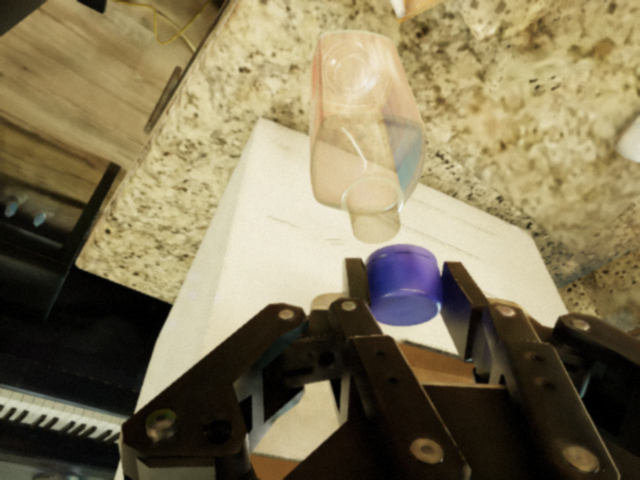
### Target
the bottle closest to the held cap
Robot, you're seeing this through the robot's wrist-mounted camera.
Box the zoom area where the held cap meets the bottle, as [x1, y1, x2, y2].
[260, 160, 470, 370]
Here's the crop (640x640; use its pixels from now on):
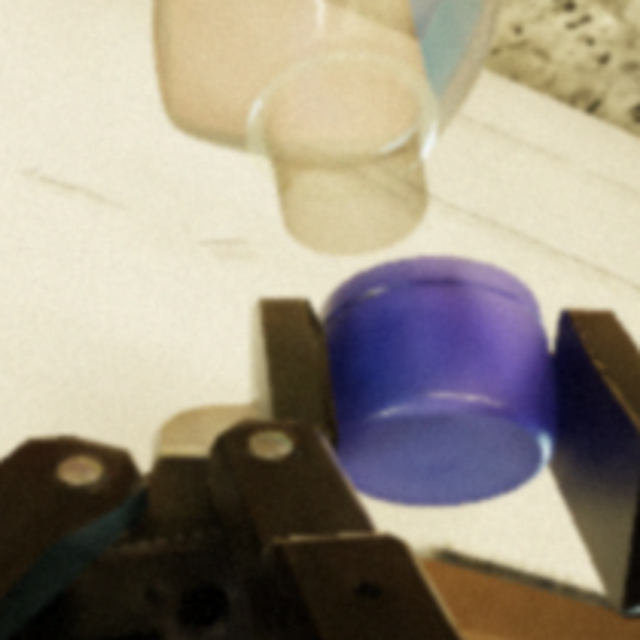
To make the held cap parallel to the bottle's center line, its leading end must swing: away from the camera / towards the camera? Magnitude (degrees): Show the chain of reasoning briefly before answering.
Leading end at x=426, y=318
20 mm back along its center line: x=437, y=450
If it were straight, that would be at x=450, y=439
The difference has a component of 10.5 px away from the camera
At about 4.63 px/mm, that's 10.5 / 4.63 = 2.3 mm
Its rear end leans asin(2.3 / 20) = 7° that way, so its leading end points towards the camera
Answer: 7 degrees away
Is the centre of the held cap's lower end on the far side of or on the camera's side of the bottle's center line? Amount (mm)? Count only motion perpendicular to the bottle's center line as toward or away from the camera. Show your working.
Leading end at x=426, y=318, bottle at x=354, y=207
Gap along the axis ≈ 30.9 mm
Pushed straight on, it lands at x=395, y=165
Its miss has a component of 34.2 px towards the camera
Scale that way ≈ 4.68 px/mm
Offset = 34.2 / 4.68 = 7.3 mm
Answer: 7.3 mm to the camera's side
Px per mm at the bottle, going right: 6.4
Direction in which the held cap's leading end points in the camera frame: [0.04, -0.80, 0.60]
